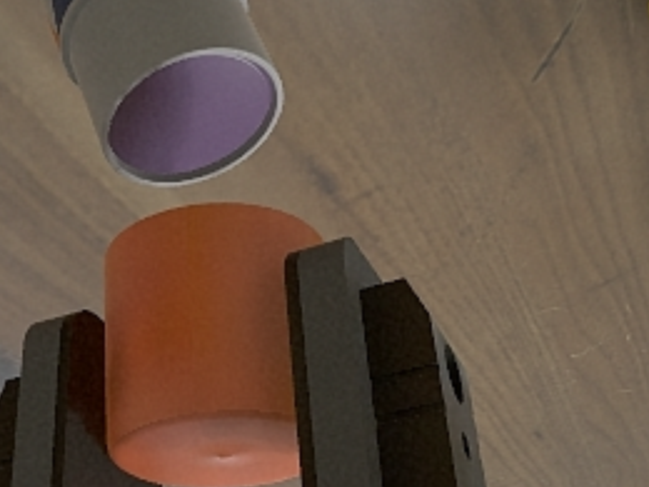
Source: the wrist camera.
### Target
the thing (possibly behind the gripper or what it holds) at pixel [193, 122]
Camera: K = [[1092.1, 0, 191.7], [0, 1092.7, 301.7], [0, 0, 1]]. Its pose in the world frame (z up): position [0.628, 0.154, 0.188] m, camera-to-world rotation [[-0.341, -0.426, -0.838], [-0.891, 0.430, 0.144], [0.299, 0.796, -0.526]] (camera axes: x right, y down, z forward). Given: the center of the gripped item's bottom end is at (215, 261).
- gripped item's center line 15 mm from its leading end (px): (220, 374)
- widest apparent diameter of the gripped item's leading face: 223 px
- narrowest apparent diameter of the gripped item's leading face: 110 px
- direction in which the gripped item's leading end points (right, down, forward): [-0.03, -0.89, 0.46]
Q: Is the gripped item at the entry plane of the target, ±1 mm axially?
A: no
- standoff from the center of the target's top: 19.8 mm
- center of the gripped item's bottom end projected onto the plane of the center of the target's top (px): (168, 145)
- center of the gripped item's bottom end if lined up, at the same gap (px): (243, 239)
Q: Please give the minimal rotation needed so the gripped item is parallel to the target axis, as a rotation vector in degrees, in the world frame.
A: [17, 0, 0]
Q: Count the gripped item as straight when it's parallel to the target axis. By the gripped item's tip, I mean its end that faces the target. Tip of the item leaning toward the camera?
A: Yes
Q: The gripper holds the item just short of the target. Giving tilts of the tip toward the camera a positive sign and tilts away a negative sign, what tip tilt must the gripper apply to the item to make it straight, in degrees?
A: -2.3°
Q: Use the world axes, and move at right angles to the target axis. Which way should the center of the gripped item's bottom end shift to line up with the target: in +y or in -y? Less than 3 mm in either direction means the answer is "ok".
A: -y
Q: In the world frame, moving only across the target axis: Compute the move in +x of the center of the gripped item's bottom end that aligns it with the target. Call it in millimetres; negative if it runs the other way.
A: +1.7
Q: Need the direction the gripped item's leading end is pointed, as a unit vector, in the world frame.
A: [0.01, -0.29, -0.96]
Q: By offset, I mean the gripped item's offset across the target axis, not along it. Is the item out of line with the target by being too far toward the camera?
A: No
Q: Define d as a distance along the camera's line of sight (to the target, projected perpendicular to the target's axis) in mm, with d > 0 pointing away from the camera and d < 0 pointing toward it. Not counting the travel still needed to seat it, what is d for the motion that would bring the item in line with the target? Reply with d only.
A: -2.2
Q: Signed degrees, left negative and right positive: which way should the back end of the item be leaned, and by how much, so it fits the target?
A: +16.5°
